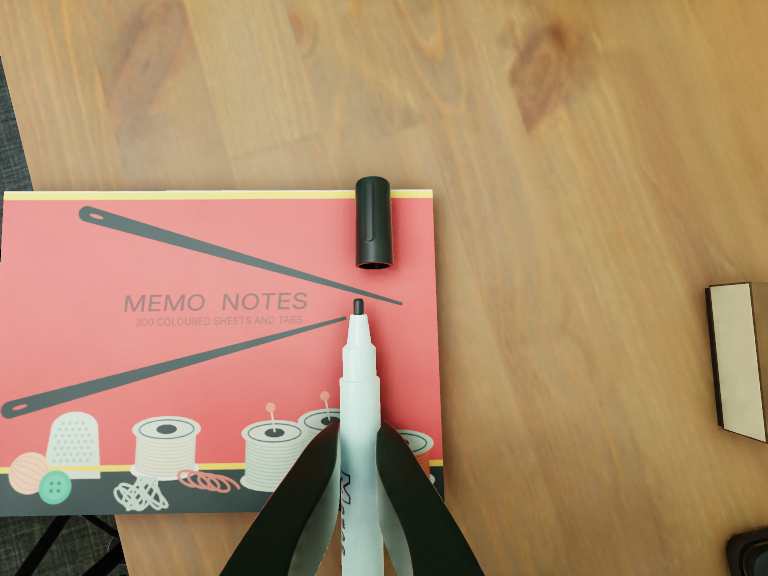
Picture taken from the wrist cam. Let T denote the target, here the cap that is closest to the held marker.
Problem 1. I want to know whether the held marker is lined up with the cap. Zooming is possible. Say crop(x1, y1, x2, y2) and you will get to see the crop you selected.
crop(290, 230, 430, 370)
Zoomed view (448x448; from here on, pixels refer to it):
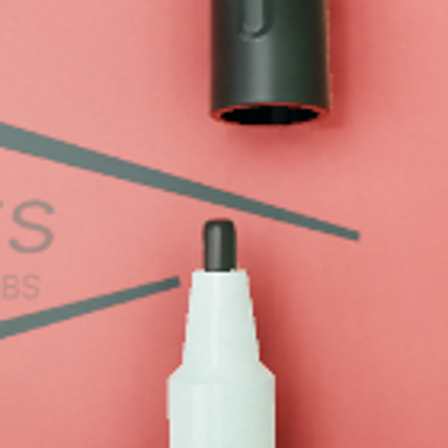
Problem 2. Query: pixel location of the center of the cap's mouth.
(270, 115)
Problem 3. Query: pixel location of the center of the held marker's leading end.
(219, 218)
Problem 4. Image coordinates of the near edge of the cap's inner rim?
(271, 105)
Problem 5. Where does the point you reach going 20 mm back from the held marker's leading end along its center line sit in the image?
(221, 394)
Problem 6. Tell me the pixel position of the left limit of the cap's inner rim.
(220, 116)
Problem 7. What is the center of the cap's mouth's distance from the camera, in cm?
14.3 cm
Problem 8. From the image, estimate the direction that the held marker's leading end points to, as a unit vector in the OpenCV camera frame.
[-0.02, -1.00, 0.03]
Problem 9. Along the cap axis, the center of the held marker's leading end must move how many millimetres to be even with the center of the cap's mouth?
13.6 mm
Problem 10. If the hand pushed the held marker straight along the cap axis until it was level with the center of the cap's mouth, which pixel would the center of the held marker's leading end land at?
(217, 102)
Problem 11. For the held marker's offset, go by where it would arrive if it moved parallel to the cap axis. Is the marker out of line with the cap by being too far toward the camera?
Yes
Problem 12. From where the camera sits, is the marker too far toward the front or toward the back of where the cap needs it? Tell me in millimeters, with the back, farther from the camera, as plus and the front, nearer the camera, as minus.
-8.1 mm
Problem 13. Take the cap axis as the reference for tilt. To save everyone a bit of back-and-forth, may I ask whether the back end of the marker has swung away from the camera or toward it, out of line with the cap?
Away
